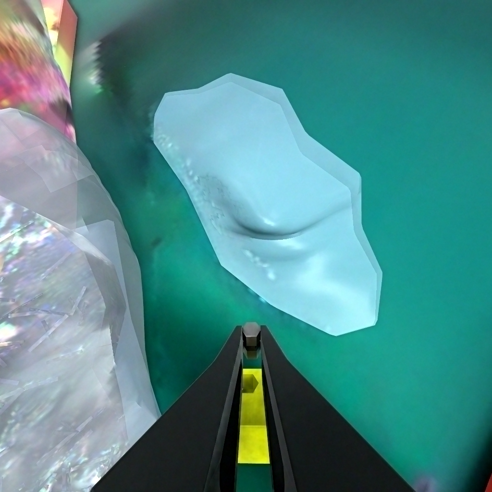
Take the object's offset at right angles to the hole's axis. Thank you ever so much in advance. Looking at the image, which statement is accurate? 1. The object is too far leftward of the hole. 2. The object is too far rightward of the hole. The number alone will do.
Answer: 2
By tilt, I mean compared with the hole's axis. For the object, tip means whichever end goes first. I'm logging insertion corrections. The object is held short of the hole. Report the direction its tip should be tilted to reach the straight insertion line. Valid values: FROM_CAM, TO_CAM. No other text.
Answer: TO_CAM
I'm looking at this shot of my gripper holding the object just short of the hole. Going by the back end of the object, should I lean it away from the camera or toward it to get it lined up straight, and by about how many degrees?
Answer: Away from the camera, 15°
